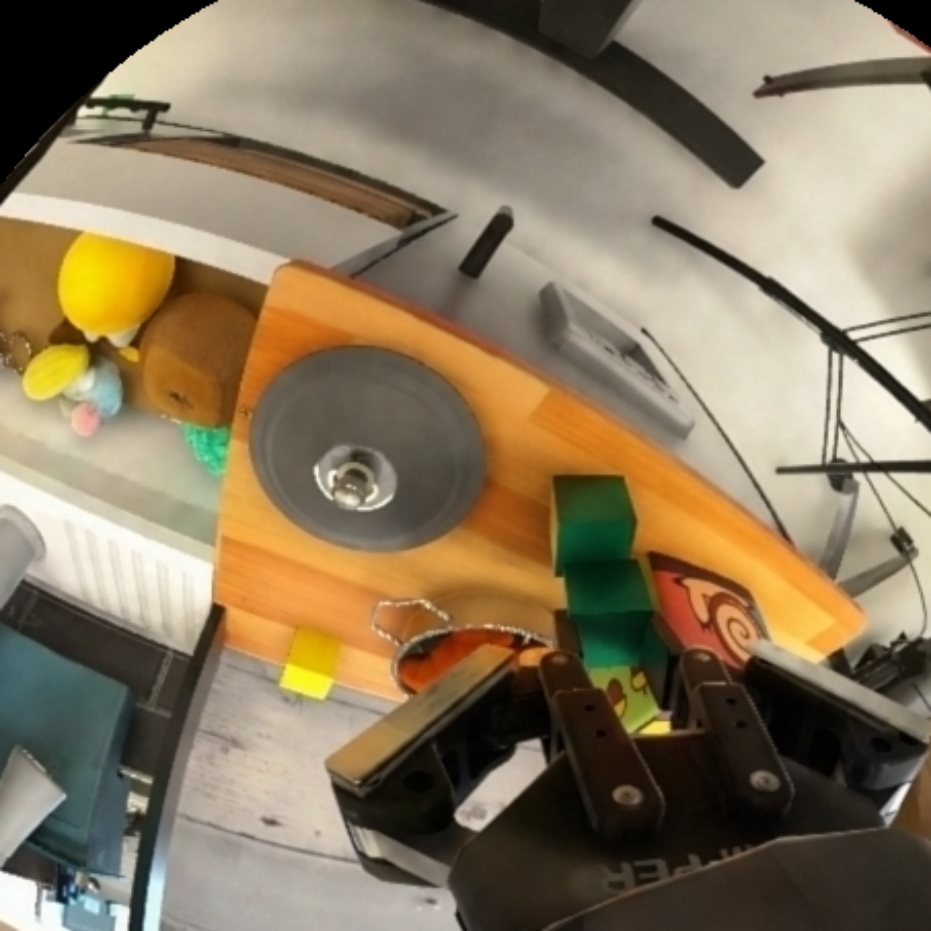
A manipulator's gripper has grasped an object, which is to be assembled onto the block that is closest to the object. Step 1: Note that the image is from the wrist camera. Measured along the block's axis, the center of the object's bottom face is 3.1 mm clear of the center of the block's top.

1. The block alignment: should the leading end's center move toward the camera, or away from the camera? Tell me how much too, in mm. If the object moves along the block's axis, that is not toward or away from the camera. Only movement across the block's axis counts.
toward, 18.9 mm

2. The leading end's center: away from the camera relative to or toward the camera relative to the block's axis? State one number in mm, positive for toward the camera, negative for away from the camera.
-18.9

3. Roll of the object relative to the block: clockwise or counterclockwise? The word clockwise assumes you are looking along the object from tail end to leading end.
counterclockwise

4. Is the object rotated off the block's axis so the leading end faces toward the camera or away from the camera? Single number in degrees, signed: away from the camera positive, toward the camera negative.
8.9

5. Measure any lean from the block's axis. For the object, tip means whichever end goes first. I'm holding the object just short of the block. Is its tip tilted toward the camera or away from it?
Away from the camera.

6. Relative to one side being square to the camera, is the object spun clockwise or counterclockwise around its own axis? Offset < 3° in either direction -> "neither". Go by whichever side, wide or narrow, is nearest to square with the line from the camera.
clockwise
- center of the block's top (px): (594,551)
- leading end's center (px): (600,589)
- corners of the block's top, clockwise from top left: (557,521), (638,521), (626,576), (554,578)
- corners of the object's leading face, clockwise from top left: (562,562), (638,557), (633,612), (564,617)
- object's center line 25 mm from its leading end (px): (609,633)
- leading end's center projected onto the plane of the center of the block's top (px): (599,583)
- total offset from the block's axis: 18.9 mm
